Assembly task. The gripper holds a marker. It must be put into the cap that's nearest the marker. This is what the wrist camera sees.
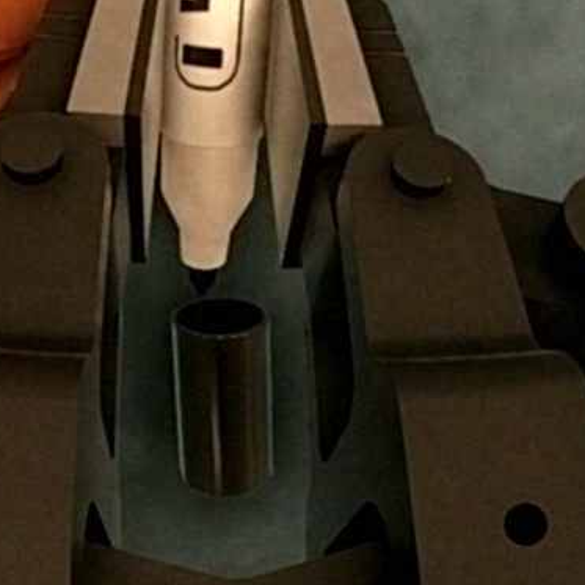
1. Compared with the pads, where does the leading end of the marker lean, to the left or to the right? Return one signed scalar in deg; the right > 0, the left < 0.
-0.5

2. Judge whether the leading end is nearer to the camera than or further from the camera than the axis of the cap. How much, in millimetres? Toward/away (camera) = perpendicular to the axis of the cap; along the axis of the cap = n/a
nearer, 2 mm

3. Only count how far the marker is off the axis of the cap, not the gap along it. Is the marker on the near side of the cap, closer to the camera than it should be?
Yes

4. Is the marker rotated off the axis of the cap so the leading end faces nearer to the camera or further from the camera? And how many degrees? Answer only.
further, 10.4°

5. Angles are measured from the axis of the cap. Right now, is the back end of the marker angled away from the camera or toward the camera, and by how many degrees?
Toward the camera, 10.4 degrees

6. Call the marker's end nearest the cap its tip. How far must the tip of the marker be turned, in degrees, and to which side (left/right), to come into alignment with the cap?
4.4 degrees, right
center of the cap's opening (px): (219, 315)
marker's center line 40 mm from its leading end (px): (217, 30)
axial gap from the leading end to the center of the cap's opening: 5 mm
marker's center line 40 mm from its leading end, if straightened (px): (194, 23)
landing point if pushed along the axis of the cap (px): (203, 321)
